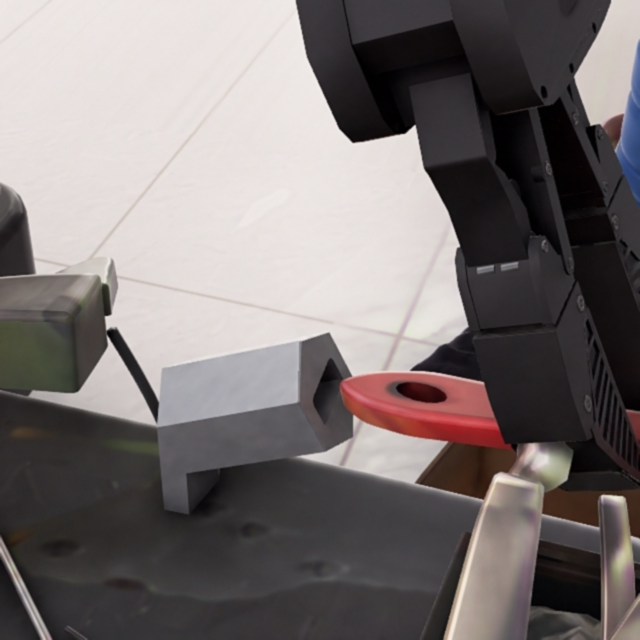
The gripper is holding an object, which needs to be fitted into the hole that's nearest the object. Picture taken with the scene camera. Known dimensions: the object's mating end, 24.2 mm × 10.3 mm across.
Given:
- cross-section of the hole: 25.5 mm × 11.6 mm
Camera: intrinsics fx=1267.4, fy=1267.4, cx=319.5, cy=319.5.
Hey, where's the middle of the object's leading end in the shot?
[341, 391]

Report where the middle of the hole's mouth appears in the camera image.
[327, 390]

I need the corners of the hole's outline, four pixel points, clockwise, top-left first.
[330, 354], [343, 379], [325, 426], [311, 401]

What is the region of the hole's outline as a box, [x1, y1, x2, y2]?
[311, 354, 343, 426]

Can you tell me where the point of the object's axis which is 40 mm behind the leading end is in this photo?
[451, 407]

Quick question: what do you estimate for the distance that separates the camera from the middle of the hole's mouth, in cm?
44.4 cm

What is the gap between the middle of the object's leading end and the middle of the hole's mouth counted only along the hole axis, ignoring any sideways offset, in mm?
5.8 mm

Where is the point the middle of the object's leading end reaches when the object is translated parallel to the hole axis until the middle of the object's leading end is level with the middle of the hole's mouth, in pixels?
[327, 393]

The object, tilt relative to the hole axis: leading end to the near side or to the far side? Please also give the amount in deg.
Near side, 3°

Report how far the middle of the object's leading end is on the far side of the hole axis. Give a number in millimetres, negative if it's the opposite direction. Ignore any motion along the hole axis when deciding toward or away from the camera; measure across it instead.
-1.2

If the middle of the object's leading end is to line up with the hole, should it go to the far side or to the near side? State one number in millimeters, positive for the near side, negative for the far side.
-1.2

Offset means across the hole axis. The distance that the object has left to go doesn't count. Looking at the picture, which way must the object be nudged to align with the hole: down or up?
Up

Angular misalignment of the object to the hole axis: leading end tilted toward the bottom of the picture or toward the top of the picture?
Up

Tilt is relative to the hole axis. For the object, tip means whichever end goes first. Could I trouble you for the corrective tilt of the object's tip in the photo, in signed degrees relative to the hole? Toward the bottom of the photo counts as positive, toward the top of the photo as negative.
+17°

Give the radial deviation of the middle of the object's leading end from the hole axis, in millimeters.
1.7 mm
